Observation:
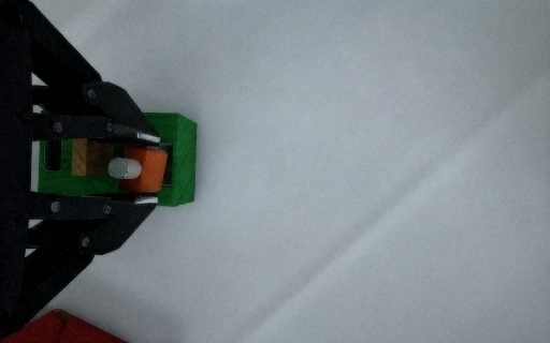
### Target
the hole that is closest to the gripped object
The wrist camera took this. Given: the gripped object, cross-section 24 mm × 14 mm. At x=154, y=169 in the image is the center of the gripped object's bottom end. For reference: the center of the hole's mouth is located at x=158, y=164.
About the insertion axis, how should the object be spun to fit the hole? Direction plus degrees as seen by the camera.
CCW 10°

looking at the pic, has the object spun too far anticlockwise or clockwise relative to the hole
clockwise

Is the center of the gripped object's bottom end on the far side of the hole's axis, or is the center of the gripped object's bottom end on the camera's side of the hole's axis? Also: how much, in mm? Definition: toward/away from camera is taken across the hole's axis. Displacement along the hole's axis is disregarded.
Far side, 0.2 mm

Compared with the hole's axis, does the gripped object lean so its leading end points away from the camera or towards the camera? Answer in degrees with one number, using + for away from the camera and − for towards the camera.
0

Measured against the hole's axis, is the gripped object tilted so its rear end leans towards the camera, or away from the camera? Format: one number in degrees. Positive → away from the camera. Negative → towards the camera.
0

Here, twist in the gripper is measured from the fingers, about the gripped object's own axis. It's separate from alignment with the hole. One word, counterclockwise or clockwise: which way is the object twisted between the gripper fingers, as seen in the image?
clockwise

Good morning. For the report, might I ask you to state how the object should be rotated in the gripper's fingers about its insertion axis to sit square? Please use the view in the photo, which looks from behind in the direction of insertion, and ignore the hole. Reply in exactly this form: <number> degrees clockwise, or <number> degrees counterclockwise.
10 degrees counterclockwise

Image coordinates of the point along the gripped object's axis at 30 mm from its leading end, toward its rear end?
x=125, y=168

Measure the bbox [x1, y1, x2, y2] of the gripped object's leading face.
[139, 148, 168, 191]

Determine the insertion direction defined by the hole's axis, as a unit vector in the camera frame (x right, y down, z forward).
[0.05, 0.01, 1.00]

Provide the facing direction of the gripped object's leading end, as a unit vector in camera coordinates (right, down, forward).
[0.06, 0.01, 1.00]

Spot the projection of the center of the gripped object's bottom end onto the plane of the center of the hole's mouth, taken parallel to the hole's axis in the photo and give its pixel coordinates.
x=157, y=169

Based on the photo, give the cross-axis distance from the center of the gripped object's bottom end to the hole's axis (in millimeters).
3.5 mm
